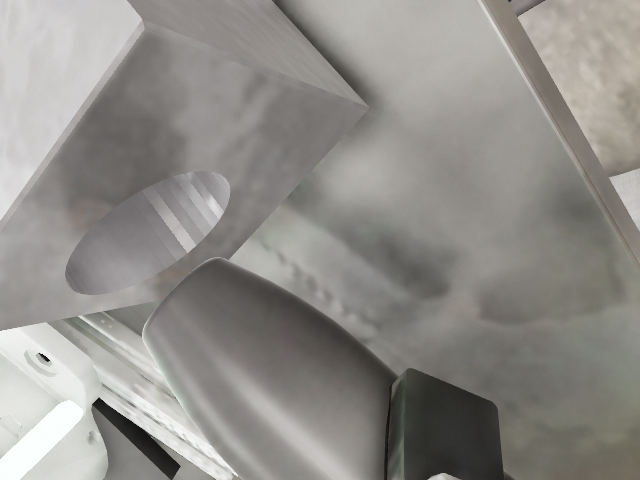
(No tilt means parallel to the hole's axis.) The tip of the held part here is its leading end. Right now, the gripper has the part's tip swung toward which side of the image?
Left

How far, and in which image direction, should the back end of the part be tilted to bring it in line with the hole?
11° to the left

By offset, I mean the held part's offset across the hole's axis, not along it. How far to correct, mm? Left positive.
-3 mm

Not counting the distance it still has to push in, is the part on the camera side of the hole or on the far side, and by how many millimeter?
On the far side, 2 mm.

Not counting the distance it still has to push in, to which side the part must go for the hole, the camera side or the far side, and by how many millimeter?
To the camera side, 2 mm.

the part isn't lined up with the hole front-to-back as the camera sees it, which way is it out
back, away from the camera

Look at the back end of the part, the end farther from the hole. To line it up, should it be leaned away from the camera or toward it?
Toward it

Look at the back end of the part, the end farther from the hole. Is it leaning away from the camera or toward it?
Away

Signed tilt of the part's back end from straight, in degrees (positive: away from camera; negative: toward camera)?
+8°
